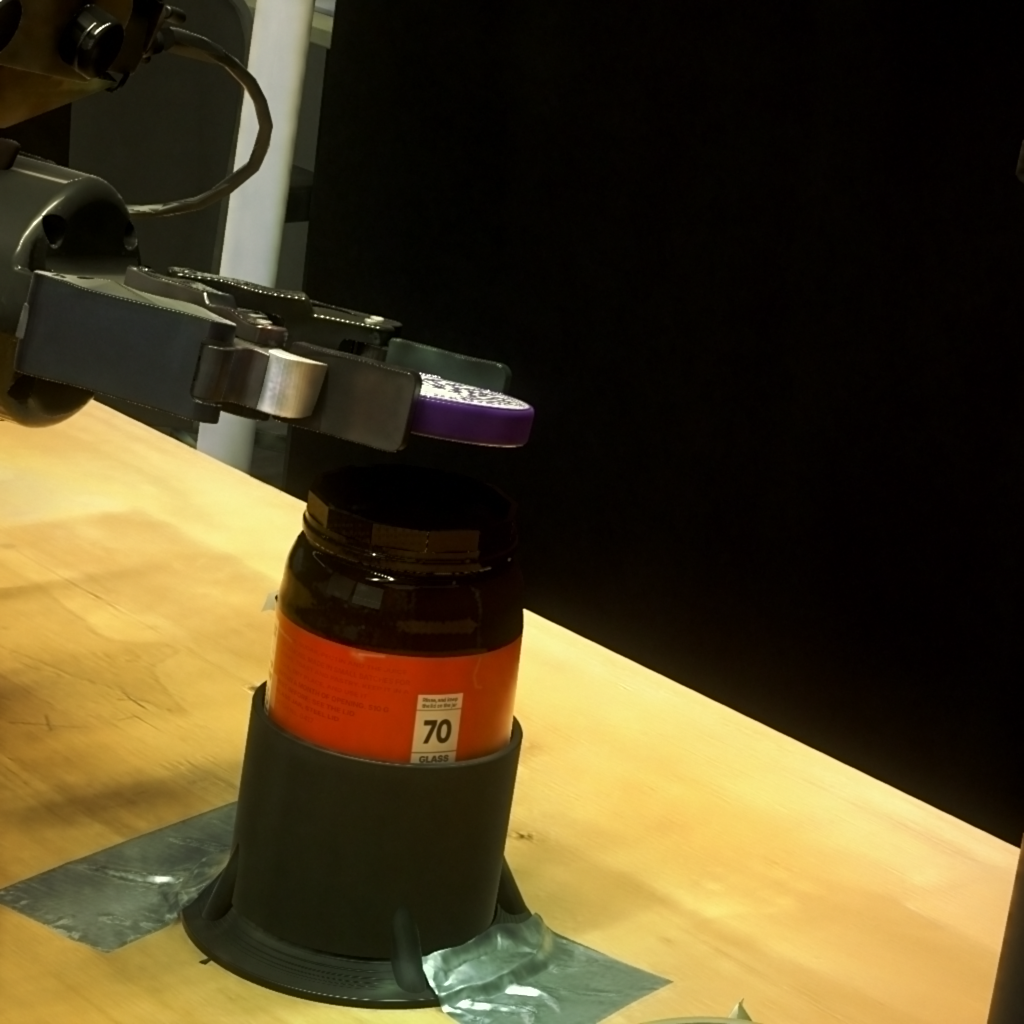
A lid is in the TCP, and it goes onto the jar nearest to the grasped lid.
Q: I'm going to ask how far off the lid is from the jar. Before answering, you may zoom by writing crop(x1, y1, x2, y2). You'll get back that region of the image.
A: crop(220, 260, 640, 680)
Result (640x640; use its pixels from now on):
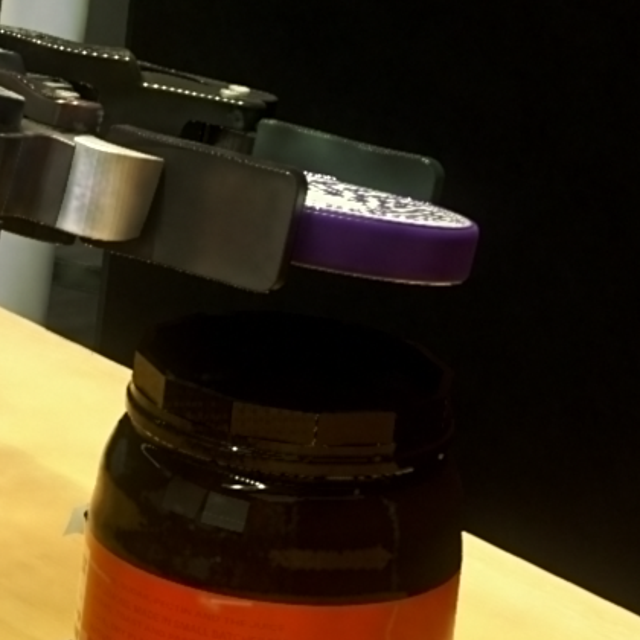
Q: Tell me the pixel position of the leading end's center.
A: (291,241)
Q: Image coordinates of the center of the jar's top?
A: (296,360)
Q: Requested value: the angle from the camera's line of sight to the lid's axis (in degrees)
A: 83°
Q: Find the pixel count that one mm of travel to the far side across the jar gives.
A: 1.6
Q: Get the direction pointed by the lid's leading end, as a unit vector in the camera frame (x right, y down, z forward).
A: [-0.21, 0.97, 0.14]
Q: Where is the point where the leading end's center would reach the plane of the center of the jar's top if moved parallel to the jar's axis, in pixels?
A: (277,366)
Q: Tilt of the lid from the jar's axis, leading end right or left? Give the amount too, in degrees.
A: left, 5°
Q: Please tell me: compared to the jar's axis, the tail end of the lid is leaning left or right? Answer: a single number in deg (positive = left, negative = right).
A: -5
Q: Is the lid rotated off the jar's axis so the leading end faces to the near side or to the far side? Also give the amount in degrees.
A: near side, 10°
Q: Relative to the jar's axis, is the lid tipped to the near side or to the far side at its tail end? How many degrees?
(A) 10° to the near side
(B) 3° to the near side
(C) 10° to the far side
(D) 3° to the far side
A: C
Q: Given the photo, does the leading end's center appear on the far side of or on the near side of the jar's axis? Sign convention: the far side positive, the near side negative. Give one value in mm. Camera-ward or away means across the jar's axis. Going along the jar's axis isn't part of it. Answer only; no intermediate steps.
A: -4.9
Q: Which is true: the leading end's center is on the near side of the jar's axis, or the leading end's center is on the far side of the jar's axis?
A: near side
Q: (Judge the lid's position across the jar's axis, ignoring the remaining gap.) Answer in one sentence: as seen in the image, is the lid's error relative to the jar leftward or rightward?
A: Its error is leftward.
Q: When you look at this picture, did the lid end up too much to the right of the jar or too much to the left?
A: left
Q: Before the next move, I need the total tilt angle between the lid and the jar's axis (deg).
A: 11°
